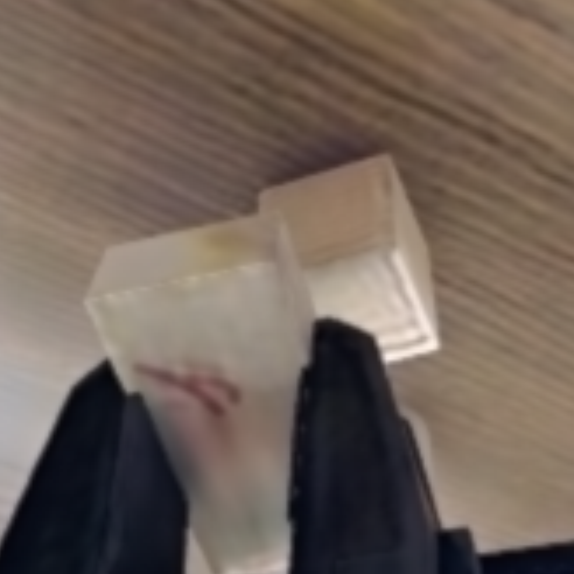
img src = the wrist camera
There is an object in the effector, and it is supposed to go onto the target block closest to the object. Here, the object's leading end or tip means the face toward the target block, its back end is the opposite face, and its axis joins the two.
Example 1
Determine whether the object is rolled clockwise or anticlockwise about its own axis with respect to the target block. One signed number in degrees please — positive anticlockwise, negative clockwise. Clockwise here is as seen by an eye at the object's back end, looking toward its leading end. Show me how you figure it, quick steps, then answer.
Across its leading end, its midline runs from (169, 389) to (333, 358)
Matched to the target block, that would run from (172, 395) to (330, 353)
So it's rolled about 5° clockwise
Answer: -5
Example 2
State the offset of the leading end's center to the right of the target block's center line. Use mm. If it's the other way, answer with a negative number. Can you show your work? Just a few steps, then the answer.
Leading end at (249, 374), target block at (347, 318)
Gap along the axis ≈ 21.9 mm
Pushed straight on, it lands at (257, 284)
Its miss has a component of 90.9 px to the left
Scale that way ≈ 5.34 px/mm
Offset = 90.9 / 5.34 = 17.0 mm
Answer: -17.0
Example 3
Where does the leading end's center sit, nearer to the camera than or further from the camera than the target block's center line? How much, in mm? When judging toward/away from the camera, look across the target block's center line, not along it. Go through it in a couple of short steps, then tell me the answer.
Leading end at (249, 374), target block at (347, 318)
Gap along the axis ≈ 21.9 mm
Pushed straight on, it lands at (257, 284)
Its miss has a component of 31.3 px nearer to the camera
Scale that way ≈ 3.88 px/mm
Offset = 31.3 / 3.88 = 8.1 mm
Answer: Nearer, 8.1 mm
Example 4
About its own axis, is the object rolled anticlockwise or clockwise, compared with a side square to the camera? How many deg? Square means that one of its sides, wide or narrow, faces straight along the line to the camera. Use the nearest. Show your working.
Across its leading end, its midline runs from (169, 389) to (333, 358)
Square to the camera, that would run from (164, 360) to (335, 388)
So it's rolled about 25° anticlockwise
Answer: Anticlockwise, 25°
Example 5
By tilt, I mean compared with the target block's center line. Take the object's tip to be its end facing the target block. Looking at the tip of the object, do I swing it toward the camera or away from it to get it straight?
Toward
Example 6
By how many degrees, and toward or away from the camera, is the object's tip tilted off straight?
8 degrees, away from the camera.
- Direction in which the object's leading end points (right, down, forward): [0.07, -0.47, 0.88]
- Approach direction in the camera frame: [0.04, -0.59, 0.80]
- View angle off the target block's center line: 45°
